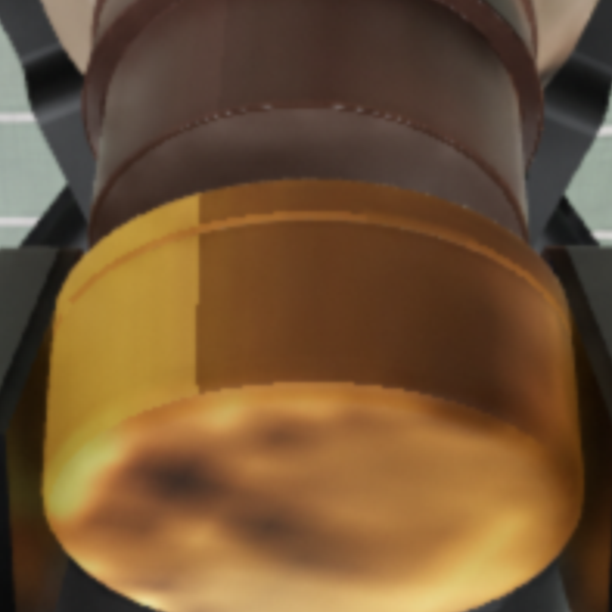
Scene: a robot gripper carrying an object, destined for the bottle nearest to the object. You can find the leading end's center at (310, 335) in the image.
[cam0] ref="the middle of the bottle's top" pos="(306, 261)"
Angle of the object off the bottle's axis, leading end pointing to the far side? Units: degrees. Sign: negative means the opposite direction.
-5
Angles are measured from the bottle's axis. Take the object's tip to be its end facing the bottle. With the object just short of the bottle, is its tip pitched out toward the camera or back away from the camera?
Out toward the camera
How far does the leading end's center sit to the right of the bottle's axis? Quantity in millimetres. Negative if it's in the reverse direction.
0.4
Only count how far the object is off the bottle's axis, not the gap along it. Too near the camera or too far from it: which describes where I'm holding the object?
Too far from it.
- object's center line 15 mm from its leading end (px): (311, 509)
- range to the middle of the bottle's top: 14.3 cm
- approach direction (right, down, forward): [0.04, -0.71, 0.70]
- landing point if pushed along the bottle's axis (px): (311, 287)
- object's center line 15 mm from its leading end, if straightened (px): (308, 499)
